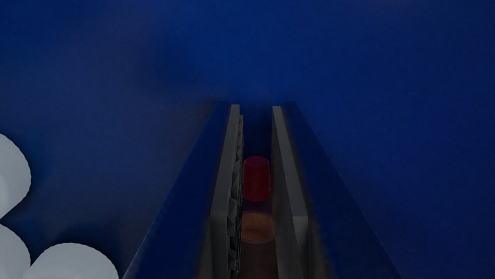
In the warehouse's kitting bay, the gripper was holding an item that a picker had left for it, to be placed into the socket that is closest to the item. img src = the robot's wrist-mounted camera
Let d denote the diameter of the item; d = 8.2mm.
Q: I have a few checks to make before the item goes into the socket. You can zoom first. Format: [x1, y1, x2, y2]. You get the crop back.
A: [190, 120, 340, 270]
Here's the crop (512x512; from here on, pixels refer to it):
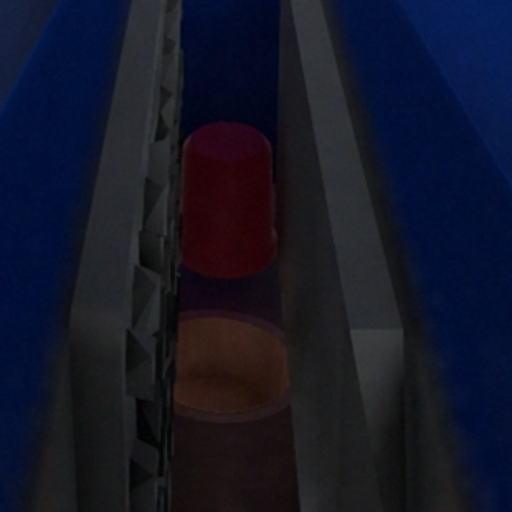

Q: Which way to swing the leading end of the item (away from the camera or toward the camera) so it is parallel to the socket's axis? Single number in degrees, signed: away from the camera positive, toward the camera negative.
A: -5

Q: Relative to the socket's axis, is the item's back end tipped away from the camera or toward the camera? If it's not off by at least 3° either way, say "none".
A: toward

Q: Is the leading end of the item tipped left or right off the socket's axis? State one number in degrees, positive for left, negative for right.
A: -3

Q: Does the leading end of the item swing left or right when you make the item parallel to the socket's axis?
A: left

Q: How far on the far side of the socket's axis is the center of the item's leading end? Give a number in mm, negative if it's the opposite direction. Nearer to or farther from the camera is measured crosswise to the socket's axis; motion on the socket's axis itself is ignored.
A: 8

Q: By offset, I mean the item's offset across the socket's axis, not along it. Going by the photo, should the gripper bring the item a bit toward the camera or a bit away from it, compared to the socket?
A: A bit toward the camera, 8 mm.
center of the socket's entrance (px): (218, 362)
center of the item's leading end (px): (226, 247)
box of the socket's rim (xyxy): [142, 317, 293, 412]
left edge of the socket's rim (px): (142, 355)
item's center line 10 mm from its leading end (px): (227, 140)
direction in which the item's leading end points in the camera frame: [0.00, 0.89, 0.45]
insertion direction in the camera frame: [-0.06, 0.92, 0.38]
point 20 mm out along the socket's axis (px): (237, 126)
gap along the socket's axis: 5 mm
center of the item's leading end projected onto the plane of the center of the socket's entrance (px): (221, 303)
